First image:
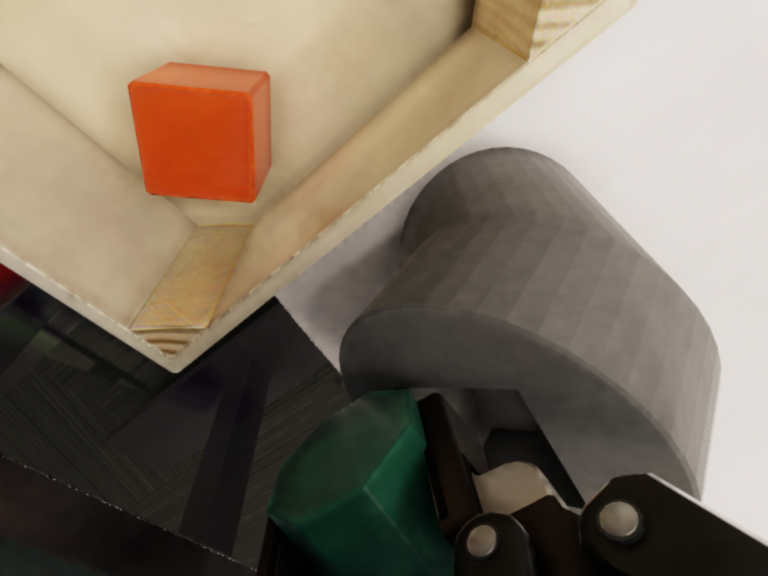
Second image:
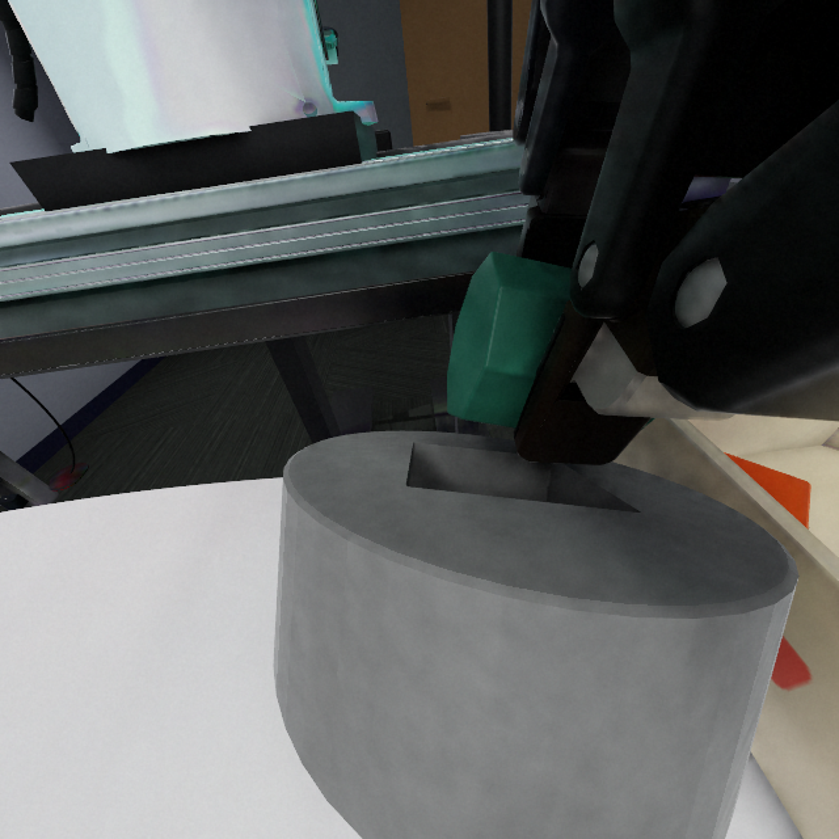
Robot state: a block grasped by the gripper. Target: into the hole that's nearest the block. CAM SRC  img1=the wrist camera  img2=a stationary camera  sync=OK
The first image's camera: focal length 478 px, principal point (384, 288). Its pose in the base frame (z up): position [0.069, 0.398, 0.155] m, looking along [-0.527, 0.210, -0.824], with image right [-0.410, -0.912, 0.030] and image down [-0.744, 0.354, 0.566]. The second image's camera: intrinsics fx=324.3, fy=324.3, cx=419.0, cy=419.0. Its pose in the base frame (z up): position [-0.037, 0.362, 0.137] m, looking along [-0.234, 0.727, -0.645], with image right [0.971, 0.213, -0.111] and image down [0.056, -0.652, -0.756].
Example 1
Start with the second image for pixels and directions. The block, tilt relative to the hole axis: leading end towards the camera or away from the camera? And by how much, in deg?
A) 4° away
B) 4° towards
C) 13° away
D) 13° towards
B

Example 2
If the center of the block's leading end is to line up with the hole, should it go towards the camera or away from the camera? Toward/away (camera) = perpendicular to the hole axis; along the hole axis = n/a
towards

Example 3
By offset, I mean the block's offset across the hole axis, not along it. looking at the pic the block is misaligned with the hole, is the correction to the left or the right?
to the left

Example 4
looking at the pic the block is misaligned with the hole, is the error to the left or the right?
to the right

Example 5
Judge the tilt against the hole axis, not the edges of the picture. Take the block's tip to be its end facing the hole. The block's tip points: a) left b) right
a

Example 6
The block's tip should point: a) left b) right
b

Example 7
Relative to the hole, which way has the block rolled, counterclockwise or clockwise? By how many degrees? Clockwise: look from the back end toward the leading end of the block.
counterclockwise, 7°

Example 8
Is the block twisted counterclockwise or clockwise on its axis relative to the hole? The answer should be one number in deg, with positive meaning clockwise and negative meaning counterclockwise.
-7
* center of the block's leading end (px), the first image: (432, 449)
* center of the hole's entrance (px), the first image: (485, 445)
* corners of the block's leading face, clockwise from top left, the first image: (367, 390), (411, 387), (501, 511), (449, 499)
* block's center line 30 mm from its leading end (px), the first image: (357, 555)
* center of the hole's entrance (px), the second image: (498, 468)
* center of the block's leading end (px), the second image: (529, 429)
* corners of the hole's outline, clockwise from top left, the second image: (413, 442), (554, 457), (642, 513), (403, 486)
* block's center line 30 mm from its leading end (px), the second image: (553, 309)
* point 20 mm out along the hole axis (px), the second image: (510, 382)
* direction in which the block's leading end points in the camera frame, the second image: [-0.17, 0.98, 0.08]
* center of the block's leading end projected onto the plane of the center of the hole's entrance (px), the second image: (524, 464)
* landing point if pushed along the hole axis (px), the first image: (448, 421)

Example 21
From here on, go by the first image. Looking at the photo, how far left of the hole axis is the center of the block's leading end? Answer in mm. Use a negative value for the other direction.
10.9

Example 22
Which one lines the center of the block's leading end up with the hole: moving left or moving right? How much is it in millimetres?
right, 10.9 mm
